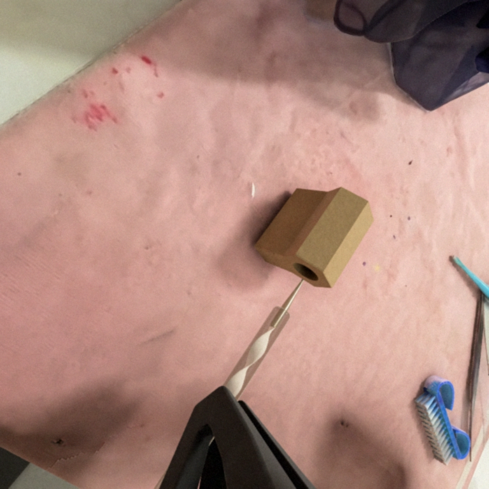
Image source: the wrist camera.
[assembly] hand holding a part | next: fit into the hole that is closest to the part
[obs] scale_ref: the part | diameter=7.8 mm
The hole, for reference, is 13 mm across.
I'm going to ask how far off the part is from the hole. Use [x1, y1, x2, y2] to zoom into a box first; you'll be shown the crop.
[250, 240, 350, 340]
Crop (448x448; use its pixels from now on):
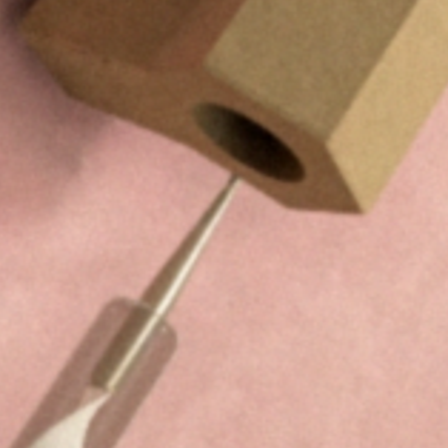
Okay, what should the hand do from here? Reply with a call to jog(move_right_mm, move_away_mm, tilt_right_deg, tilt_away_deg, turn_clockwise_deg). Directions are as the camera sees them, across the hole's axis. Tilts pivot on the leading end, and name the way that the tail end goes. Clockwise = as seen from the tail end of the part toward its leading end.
jog(-1.0, 5.0, 0, 4, 0)
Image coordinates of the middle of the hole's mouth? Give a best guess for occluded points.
[247, 142]
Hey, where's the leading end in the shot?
[238, 175]
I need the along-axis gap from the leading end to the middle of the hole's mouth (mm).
4.9 mm
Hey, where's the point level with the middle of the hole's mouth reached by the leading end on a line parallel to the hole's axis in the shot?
[265, 134]
